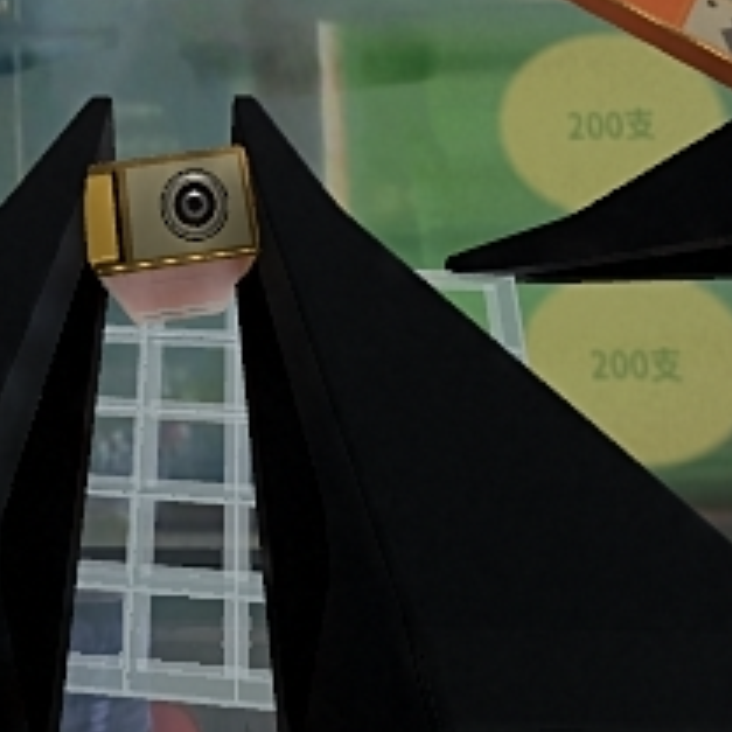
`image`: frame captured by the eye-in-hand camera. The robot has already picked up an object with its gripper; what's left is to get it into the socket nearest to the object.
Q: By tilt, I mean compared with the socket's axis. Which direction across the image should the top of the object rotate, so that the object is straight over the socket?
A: Left
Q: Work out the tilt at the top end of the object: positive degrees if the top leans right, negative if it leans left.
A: +4°
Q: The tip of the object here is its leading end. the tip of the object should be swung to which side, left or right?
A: right
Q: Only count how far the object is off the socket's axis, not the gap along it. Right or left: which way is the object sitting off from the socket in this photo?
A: left
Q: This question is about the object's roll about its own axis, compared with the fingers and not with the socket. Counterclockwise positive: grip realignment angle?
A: -8°
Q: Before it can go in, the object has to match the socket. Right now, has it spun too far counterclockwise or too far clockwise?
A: counterclockwise
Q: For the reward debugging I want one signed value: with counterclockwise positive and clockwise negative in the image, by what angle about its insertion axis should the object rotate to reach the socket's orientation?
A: -9°
